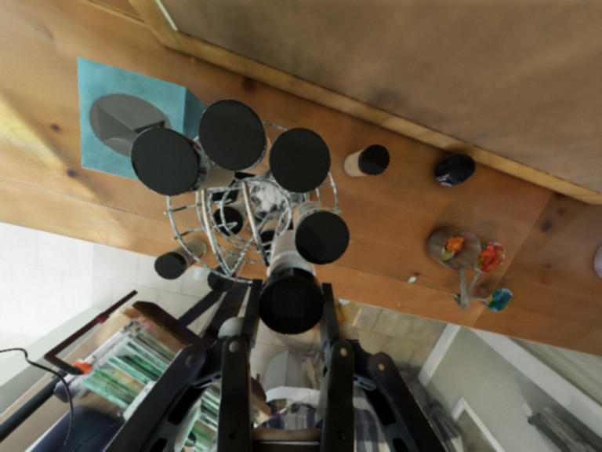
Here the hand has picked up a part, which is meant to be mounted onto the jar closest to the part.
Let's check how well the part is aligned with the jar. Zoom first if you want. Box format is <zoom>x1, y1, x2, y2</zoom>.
<zoom>220, 230, 340, 350</zoom>
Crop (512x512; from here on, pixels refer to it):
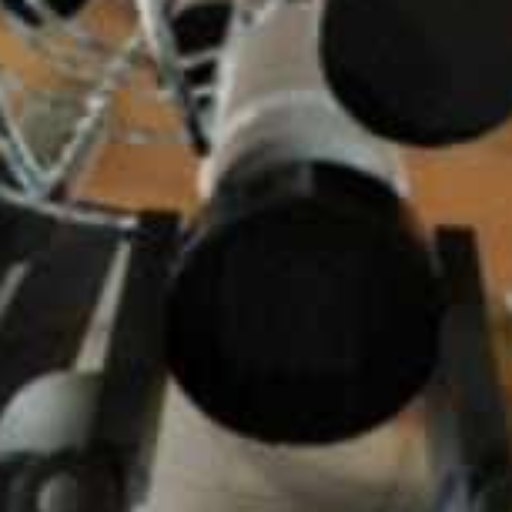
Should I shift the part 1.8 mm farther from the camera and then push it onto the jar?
Yes. It's already straight, so go ahead.
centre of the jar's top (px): (304, 222)
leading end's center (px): (304, 279)
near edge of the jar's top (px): (301, 126)
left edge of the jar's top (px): (199, 226)
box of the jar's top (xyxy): [200, 126, 406, 311]
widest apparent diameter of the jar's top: 207 px
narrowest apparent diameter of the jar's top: 184 px
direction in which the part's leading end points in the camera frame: [-0.05, -0.22, 0.97]
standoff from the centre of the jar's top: 20.9 mm
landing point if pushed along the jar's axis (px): (303, 213)
